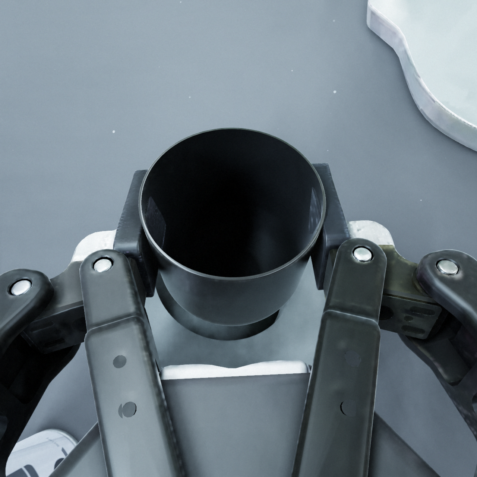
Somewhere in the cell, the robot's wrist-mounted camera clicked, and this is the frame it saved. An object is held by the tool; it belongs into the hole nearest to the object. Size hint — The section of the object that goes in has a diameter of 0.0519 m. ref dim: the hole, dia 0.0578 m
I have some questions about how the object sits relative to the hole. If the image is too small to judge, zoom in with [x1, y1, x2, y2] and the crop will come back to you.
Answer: [110, 130, 370, 390]
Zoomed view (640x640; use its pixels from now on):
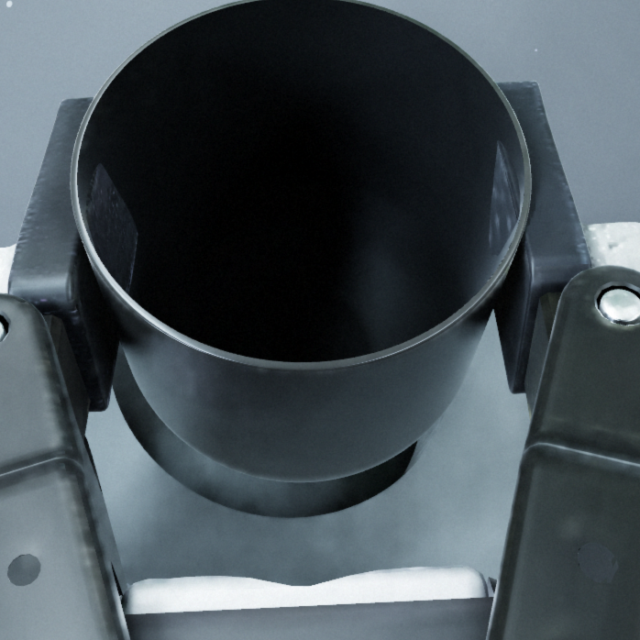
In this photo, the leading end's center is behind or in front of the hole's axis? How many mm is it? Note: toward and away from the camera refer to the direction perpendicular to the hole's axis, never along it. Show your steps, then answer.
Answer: Leading end at (299, 355), hole at (284, 344)
Gap along the axis ≈ 4.3 mm
Pushed straight in, it lands at (295, 366)
Its miss has a component of 16.7 px toward the viewer
Scale that way ≈ 5.51 px/mm
Offset = 16.7 / 5.51 = 3.0 mm
=> In front, 3.0 mm
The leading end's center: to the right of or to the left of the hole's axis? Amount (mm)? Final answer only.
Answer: Right, 3.0 mm
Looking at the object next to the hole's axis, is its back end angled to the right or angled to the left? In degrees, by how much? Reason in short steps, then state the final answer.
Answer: Leading end at (299, 355)
50 mm back along its center line: (301, 175)
If it were straight, that would be at (363, 190)
The difference has a component of 62.9 px to the left
At about 8.51 px/mm, that's 62.9 / 8.51 = 7.4 mm
Its back end leans asin(7.4 / 50) = 9° that way, so its leading end points to the right
=> Left, 9°
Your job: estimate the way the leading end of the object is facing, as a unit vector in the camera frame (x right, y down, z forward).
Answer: [-0.02, 0.50, 0.86]
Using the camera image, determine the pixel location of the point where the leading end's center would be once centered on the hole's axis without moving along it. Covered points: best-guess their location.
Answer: (288, 333)
